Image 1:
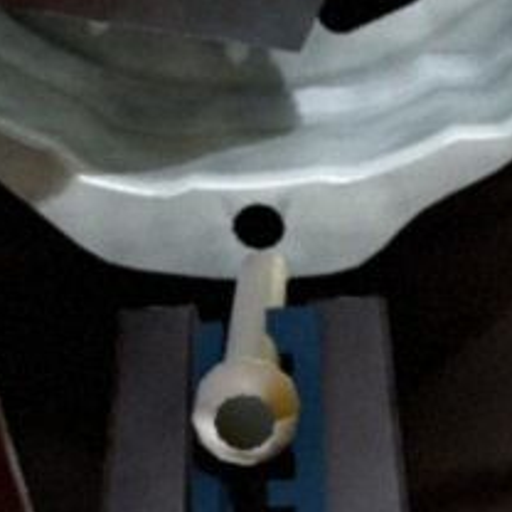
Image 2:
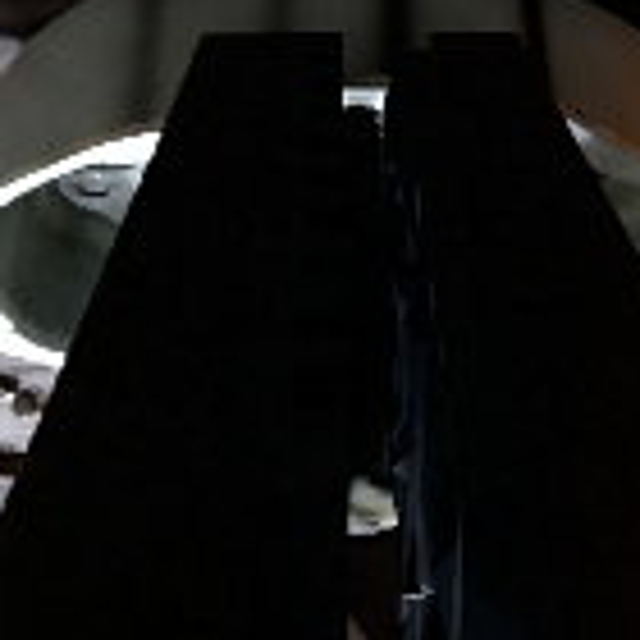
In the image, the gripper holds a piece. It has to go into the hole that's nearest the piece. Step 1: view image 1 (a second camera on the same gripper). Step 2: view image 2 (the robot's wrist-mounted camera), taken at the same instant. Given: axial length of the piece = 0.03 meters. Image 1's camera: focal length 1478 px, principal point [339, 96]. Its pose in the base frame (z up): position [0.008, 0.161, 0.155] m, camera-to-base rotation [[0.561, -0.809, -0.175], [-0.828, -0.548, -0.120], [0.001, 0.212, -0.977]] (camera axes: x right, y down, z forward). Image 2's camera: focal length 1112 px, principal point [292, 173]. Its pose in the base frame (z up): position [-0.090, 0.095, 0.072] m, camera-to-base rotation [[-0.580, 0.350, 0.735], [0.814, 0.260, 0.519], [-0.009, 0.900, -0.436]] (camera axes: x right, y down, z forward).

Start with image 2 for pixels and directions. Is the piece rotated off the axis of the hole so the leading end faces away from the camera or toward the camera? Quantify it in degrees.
Away, 1°
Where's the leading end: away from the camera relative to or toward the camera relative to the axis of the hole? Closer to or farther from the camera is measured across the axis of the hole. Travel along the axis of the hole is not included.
Toward
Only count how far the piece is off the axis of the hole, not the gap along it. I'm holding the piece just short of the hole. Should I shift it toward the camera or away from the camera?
I should shift it away from the camera.
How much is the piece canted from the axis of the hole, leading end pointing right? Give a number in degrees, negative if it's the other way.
0
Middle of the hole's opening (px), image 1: [258, 228]
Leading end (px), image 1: [263, 269]
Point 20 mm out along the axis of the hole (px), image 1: [244, 308]
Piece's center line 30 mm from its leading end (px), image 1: [244, 421]
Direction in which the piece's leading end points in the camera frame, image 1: [-0.01, -0.23, 0.97]
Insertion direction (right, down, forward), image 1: [0.00, -0.21, 0.98]
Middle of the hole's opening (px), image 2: [357, 118]
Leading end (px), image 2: [354, 122]
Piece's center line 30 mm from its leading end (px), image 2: [358, 523]
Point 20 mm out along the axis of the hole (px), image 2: [361, 360]
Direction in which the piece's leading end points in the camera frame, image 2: [0.02, -0.89, 0.45]
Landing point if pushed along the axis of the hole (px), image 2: [354, 99]
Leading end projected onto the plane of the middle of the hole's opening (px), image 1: [264, 262]
